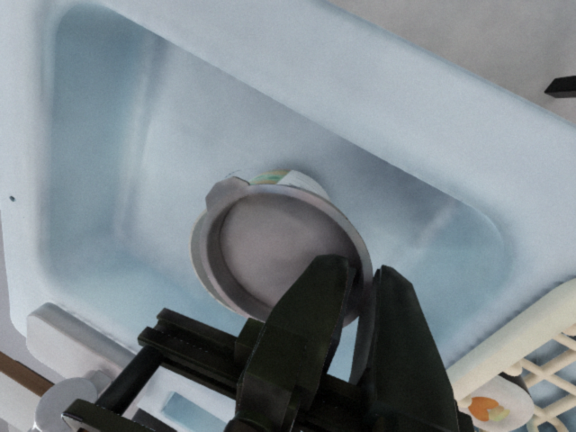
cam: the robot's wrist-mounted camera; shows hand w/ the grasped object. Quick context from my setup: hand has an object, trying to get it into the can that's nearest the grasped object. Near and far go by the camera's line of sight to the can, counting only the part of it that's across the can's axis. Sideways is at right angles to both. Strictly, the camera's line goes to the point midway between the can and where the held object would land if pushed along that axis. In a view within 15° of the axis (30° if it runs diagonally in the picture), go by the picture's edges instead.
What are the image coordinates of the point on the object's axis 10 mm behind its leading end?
(279, 269)
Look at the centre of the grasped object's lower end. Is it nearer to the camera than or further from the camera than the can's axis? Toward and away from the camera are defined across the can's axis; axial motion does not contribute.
Nearer
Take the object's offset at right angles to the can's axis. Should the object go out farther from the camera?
Yes
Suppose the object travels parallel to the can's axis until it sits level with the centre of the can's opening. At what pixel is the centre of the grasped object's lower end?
(289, 250)
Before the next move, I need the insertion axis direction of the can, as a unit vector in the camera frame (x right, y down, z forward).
[0.26, -0.37, 0.89]
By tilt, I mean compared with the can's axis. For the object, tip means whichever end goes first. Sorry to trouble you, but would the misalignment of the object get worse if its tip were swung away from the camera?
No
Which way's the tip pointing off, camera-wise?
Toward the camera.
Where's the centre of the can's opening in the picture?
(251, 264)
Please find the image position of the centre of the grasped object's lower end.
(287, 254)
